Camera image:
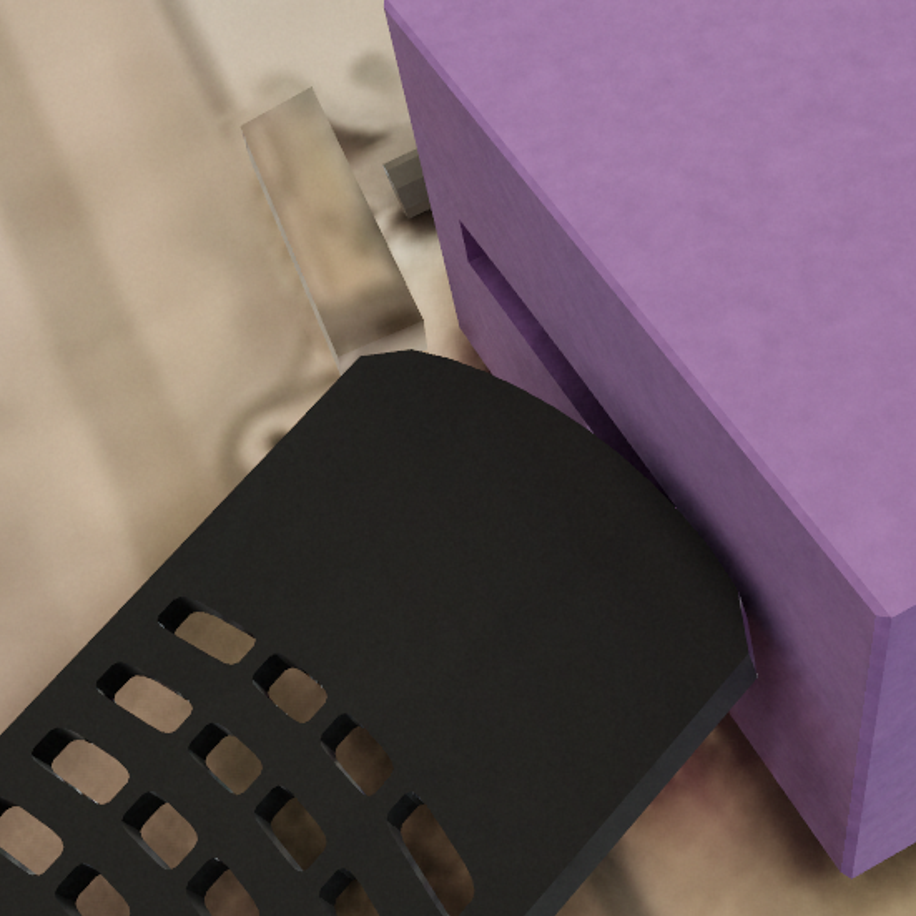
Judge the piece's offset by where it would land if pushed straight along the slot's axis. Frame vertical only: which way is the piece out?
Toward the bottom

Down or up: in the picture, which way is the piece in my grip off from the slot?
down

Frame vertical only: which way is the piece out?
Toward the bottom

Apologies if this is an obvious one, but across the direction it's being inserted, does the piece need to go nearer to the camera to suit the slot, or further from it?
further

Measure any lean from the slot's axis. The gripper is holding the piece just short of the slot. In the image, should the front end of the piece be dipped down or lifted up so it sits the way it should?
down

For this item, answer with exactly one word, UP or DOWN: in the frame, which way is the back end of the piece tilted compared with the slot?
DOWN
